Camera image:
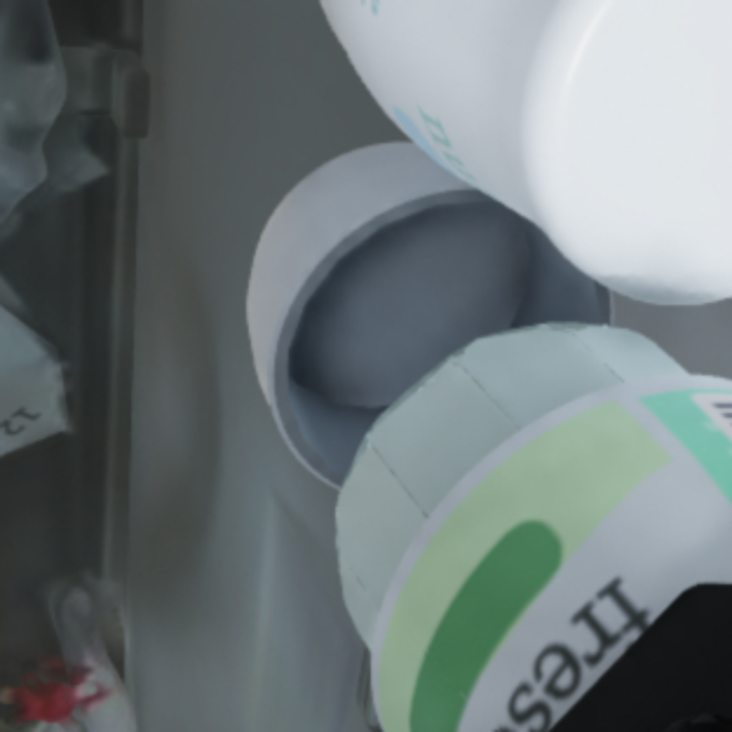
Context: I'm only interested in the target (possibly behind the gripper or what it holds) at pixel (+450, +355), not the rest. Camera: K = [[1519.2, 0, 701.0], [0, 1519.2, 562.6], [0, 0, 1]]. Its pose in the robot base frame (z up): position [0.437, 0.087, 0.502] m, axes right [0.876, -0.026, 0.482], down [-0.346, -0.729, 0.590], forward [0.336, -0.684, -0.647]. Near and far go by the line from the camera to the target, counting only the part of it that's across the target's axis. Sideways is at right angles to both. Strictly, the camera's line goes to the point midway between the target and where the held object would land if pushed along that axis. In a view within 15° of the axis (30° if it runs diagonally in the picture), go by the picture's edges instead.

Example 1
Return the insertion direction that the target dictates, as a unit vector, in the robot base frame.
[0.00, 0.00, -1.00]
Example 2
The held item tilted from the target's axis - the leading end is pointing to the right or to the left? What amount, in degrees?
Left, 4°
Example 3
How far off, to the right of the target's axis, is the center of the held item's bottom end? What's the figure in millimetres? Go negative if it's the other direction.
-3.3
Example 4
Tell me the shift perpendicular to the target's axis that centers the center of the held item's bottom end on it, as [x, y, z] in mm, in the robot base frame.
[9.8, -15.7, 0.0]
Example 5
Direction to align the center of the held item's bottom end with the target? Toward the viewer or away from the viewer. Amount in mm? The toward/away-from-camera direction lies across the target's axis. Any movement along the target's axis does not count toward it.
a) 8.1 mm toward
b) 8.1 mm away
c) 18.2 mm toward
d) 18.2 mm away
d
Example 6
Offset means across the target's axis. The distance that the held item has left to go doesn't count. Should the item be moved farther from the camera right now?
Yes
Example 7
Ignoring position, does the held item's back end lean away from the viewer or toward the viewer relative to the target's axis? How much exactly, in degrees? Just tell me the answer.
Toward, 1°
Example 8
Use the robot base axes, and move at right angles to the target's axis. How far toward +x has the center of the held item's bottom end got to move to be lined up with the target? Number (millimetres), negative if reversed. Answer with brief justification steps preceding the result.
Move to the right ≈ 3.3 mm, along [0.93, 0.37, 0.00]
Move away from the viewer ≈ 18.2 mm, along [0.37, -0.93, 0.00]
x: 3.3 × 0.93 + 18.2 × 0.37 = 9.8 mm
Final answer: 9.8
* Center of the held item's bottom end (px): [523, 498]
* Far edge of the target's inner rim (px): [523, 455]
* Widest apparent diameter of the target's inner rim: 329 px
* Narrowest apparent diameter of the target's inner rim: 264 px
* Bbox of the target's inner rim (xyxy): [287, 202, 598, 489]
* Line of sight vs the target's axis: 38°
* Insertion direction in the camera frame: [-0.48, -0.59, 0.65]
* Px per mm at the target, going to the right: 6.9
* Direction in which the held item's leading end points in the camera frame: [-0.53, -0.55, 0.65]
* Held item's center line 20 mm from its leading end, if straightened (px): [600, 605]
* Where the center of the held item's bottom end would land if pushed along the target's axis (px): [367, 282]
